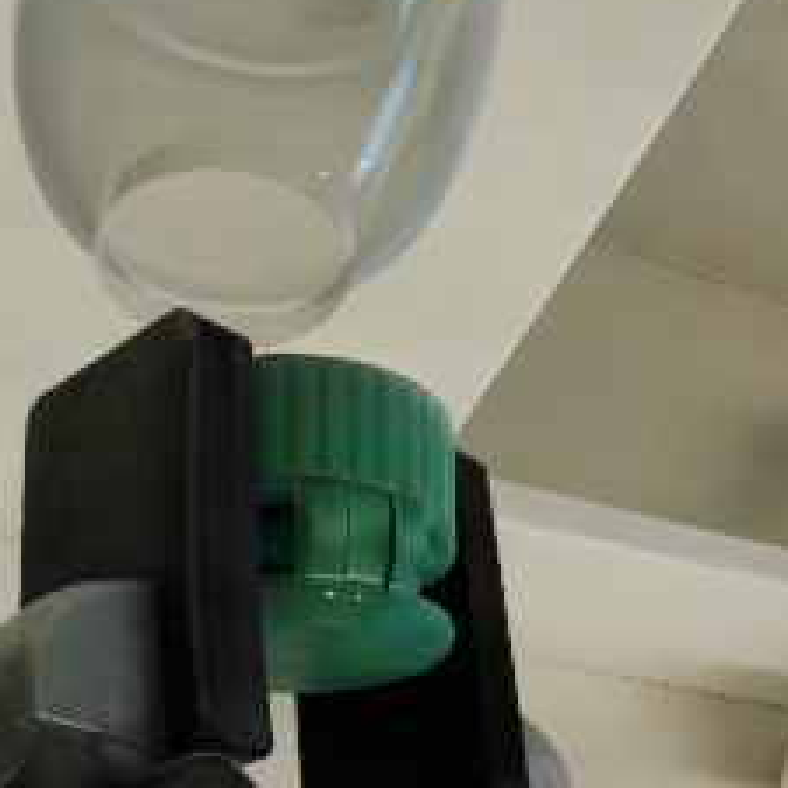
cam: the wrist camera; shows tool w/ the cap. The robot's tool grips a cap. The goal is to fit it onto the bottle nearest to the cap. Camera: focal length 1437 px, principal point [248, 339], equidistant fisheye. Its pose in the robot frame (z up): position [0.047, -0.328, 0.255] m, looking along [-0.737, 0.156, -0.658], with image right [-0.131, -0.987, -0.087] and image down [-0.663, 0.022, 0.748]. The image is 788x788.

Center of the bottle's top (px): [226, 232]
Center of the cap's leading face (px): [289, 432]
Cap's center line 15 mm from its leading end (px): [286, 588]
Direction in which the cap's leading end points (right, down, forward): [0.02, -0.87, 0.50]
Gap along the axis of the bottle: 14.1 mm
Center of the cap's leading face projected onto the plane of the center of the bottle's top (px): [299, 317]
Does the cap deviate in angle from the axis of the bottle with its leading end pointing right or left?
Left
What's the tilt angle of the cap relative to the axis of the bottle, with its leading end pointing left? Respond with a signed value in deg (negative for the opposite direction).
4
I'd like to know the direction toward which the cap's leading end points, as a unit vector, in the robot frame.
[0.20, 0.04, -0.98]
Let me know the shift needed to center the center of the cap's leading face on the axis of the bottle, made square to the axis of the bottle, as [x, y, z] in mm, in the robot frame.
[11.8, 5.5, 0.0]
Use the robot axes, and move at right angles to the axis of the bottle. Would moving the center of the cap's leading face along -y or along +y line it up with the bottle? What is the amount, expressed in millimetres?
5.5 mm +y
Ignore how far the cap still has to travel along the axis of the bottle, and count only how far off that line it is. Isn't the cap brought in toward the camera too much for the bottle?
No
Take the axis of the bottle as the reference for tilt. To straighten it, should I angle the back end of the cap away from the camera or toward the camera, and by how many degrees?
Toward the camera, 11 degrees
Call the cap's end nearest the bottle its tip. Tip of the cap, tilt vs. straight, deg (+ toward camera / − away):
11°
